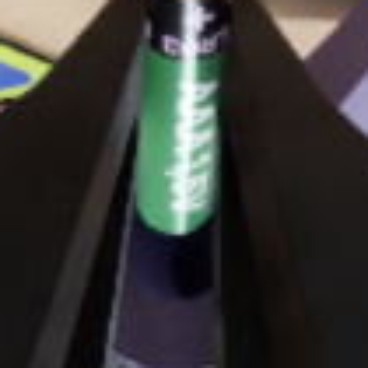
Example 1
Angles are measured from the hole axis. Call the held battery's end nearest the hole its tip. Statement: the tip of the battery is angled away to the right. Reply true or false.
false
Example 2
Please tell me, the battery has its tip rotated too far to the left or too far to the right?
Too far to the left.
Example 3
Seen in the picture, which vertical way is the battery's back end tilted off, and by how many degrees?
Up, 23.7°
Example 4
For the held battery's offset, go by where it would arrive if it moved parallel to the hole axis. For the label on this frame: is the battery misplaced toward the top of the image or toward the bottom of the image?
Top
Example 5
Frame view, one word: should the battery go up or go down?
down
